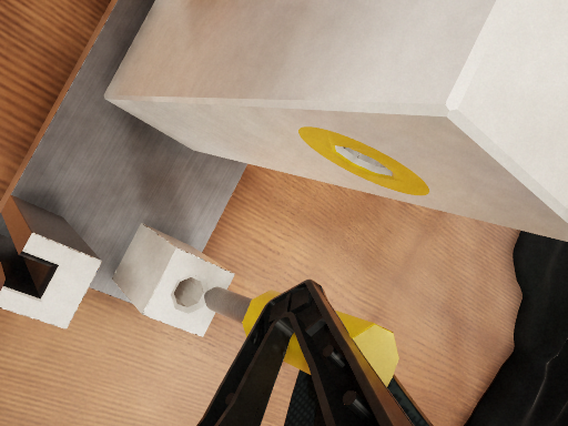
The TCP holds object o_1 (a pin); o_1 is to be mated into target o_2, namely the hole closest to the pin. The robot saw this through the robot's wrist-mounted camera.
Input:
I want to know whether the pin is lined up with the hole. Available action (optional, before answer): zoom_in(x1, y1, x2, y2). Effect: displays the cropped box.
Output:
zoom_in(150, 240, 270, 360)
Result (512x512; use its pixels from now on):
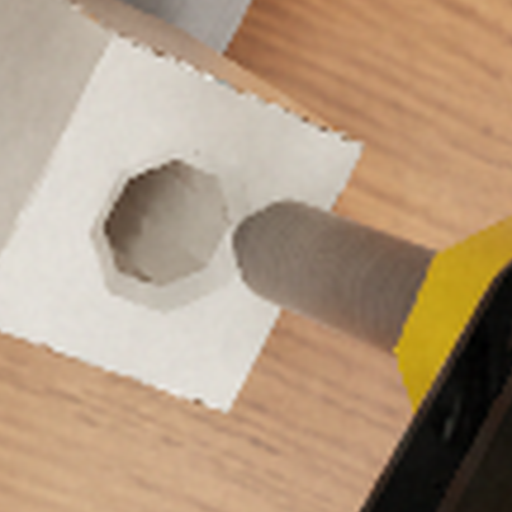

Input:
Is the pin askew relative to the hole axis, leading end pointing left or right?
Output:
left

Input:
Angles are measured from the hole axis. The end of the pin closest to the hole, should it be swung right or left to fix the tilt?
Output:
It should be swung right.

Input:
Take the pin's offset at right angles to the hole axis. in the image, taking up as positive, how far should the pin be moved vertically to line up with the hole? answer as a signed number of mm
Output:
+1 mm

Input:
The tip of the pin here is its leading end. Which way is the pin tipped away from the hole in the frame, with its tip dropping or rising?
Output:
dropping

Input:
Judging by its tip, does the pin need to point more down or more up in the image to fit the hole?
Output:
up

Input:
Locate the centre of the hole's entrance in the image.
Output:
[174, 229]

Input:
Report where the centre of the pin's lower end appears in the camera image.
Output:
[254, 238]

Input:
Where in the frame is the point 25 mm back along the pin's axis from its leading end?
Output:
[418, 305]

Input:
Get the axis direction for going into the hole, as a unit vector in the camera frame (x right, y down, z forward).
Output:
[-0.51, -0.19, 0.84]

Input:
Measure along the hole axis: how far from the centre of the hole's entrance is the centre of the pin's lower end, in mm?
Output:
2 mm

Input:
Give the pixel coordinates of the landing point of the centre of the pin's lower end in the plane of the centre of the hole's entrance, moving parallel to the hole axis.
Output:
[246, 232]

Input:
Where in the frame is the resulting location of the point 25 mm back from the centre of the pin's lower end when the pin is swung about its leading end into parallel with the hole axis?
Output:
[396, 350]
